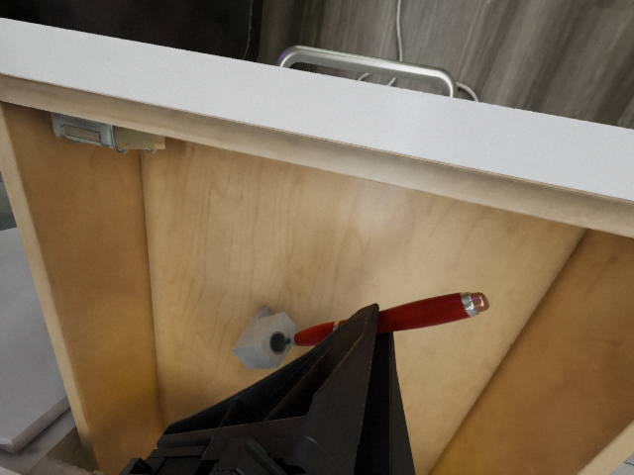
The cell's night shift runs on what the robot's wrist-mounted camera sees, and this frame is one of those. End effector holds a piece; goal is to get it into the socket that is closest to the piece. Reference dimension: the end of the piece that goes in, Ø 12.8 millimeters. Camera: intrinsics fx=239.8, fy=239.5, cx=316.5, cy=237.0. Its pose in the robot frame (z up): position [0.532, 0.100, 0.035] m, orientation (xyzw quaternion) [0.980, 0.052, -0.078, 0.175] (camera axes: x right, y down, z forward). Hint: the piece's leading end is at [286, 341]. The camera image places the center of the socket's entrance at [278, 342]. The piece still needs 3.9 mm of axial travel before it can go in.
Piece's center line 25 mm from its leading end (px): [308, 337]
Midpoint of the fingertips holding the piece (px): [376, 317]
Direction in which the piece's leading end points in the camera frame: [-0.71, 0.38, 0.59]
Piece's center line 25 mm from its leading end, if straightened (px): [308, 338]
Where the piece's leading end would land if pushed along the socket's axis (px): [282, 342]
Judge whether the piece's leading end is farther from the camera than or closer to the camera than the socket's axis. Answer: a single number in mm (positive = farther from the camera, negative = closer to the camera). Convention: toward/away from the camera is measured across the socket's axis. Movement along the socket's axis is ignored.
4.4
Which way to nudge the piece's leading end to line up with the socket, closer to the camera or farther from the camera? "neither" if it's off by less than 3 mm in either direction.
Closer
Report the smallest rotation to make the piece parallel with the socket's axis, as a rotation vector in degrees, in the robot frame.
[1, -1, -1]
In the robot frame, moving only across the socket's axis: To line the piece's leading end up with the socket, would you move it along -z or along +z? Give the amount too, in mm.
3.1 mm +z
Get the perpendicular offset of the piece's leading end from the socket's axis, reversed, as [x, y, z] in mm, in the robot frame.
[-2.7, 1.6, 3.1]
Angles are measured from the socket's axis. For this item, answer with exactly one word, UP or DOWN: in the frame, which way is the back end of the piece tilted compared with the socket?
UP
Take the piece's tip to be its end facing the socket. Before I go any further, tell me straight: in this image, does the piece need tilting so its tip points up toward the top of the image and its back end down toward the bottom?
Yes
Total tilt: 2°
